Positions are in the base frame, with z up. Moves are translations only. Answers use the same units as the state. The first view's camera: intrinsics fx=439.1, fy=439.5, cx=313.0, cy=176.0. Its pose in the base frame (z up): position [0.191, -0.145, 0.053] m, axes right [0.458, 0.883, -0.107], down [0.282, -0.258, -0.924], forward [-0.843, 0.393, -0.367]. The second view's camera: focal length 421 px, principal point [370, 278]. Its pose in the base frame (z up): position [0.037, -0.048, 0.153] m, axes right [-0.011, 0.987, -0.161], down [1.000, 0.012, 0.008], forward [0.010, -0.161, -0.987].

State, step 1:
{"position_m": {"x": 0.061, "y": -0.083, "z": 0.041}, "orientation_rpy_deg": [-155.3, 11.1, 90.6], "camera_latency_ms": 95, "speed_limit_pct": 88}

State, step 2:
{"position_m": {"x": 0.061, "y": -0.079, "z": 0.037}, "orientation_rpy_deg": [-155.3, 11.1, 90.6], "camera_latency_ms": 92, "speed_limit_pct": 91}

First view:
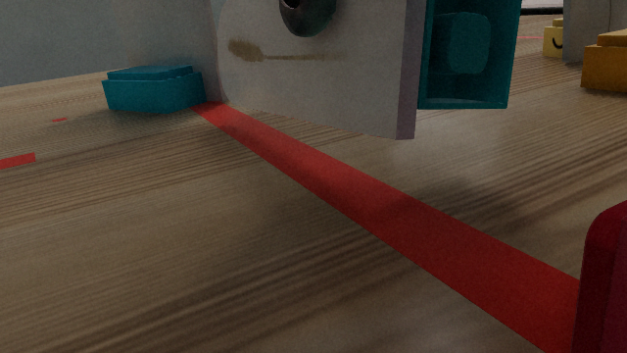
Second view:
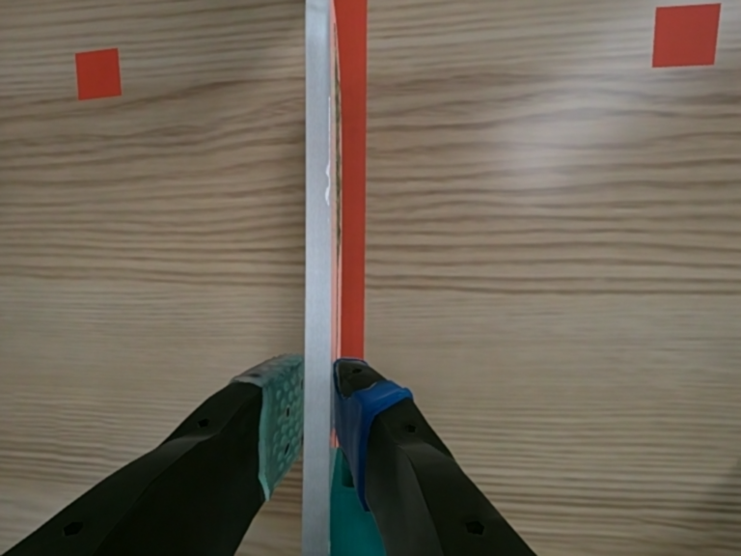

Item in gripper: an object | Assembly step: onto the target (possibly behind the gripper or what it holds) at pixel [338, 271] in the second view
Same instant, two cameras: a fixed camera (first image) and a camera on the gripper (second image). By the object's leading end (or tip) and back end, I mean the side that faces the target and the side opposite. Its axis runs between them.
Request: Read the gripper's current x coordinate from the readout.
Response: 0.061
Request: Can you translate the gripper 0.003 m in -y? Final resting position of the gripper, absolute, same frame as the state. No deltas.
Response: {"x": 0.061, "y": -0.082, "z": 0.037}
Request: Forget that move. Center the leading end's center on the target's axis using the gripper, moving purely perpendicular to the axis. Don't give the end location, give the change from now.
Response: {"x": 0.000, "y": -0.001, "z": 0.000}
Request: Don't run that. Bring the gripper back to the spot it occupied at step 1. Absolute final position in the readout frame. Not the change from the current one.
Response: {"x": 0.061, "y": -0.083, "z": 0.041}
